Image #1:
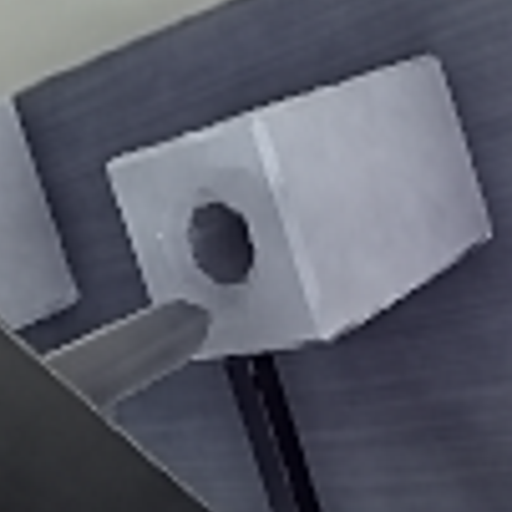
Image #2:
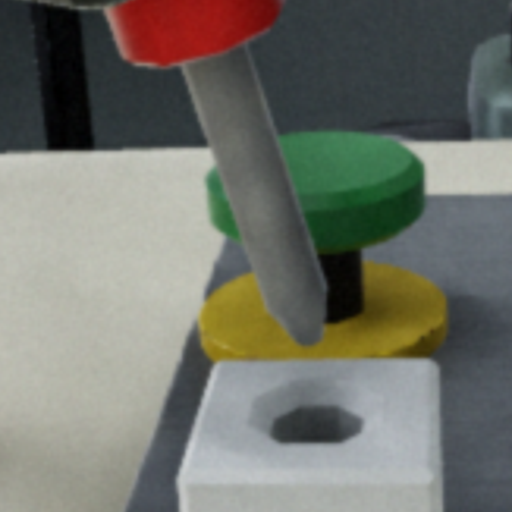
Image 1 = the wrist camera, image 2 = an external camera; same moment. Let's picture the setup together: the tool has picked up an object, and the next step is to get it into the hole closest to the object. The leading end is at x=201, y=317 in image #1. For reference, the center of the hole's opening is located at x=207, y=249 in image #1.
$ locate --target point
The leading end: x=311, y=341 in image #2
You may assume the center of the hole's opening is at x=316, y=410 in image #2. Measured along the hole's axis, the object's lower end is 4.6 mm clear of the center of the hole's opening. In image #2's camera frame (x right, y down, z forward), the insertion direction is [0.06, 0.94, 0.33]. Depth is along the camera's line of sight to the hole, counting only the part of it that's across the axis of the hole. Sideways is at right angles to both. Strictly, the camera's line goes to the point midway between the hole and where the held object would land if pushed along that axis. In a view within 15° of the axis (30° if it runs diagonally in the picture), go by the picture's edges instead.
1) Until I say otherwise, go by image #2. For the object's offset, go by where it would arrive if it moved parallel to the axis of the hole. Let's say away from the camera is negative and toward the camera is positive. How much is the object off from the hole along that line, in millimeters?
-6.0 mm

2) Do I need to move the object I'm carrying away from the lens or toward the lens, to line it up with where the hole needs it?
I need to move it toward the lens.

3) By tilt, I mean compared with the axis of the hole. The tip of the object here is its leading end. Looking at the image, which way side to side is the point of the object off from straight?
Right
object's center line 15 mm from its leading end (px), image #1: x=121, y=358
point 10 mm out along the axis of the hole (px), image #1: x=142, y=280
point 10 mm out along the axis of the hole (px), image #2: x=310, y=317
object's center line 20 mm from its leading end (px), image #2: x=251, y=164
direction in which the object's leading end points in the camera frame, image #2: [0.30, 0.89, 0.35]
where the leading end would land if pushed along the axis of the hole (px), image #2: x=314, y=382
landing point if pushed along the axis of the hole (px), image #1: x=229, y=302

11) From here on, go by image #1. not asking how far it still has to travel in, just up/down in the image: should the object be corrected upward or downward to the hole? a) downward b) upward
b

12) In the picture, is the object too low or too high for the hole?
It's too low in the picture.
